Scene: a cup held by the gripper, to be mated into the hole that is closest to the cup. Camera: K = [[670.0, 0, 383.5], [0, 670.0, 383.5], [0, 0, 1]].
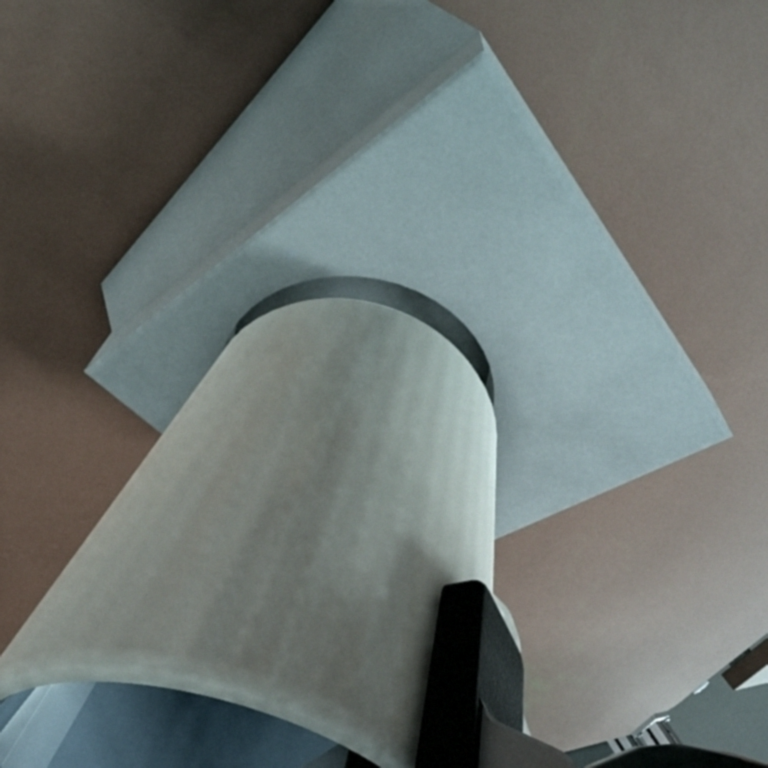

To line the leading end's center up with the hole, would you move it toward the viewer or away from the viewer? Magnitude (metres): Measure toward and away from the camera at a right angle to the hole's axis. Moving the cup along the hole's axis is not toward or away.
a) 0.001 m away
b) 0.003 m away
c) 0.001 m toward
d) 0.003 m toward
a

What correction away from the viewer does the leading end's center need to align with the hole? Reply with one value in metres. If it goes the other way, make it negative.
0.001

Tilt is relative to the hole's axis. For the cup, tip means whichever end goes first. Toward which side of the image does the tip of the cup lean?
Right

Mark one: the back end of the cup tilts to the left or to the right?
left

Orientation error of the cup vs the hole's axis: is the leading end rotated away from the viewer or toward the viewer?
Away

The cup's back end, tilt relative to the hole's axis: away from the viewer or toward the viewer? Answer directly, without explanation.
Toward

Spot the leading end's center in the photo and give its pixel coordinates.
(352, 421)

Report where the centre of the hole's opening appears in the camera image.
(355, 398)

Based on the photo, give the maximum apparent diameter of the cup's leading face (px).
281 px

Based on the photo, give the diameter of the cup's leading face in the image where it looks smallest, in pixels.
217 px

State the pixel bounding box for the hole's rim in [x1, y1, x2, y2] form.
[218, 276, 493, 494]

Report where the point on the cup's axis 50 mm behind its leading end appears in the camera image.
(305, 560)

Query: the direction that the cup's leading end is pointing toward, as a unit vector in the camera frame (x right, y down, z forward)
[0.17, -0.56, 0.81]

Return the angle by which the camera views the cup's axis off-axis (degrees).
39.6°

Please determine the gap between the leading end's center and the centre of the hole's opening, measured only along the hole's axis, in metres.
0.011 m

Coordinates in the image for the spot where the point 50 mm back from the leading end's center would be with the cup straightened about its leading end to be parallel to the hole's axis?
(328, 569)

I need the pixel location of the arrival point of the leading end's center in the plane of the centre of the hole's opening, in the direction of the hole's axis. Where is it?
(356, 396)
